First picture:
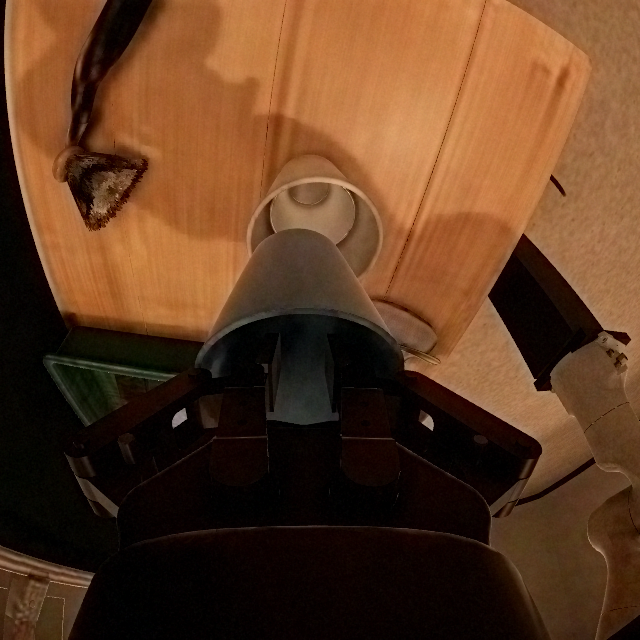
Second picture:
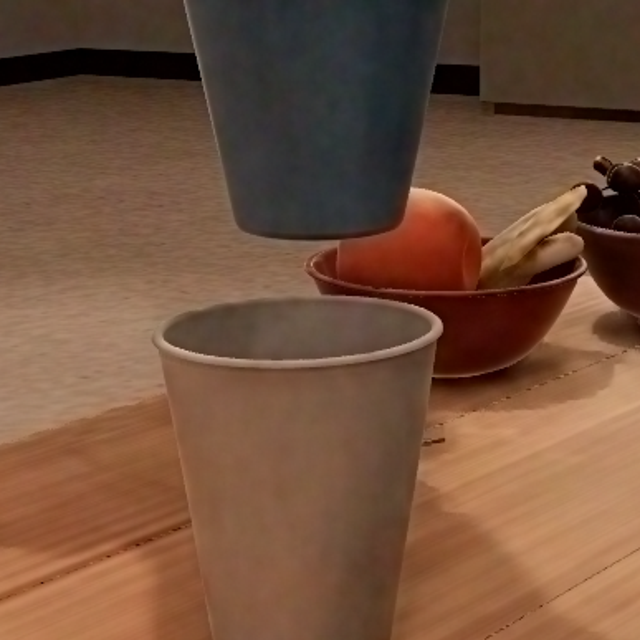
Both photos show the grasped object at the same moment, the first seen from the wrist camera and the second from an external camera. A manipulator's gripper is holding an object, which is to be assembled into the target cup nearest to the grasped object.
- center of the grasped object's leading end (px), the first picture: (296, 266)
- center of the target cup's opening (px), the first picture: (315, 244)
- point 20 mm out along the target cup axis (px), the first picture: (317, 261)
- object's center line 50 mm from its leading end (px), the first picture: (298, 331)
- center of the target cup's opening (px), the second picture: (297, 327)
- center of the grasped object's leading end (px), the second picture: (319, 227)
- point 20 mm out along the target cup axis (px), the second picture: (296, 265)
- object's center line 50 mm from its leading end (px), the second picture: (316, 63)
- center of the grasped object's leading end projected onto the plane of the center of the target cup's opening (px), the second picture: (321, 335)
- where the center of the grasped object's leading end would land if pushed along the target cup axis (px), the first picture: (296, 236)
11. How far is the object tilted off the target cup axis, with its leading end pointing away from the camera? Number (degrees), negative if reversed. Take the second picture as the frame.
-1
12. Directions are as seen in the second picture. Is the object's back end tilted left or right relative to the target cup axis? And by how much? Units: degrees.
0°
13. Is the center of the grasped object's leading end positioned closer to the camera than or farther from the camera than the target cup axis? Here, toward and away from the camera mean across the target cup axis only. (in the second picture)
closer
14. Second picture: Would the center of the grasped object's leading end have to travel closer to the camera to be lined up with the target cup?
no
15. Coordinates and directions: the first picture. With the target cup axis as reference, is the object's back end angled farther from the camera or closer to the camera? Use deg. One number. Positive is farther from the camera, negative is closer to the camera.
1
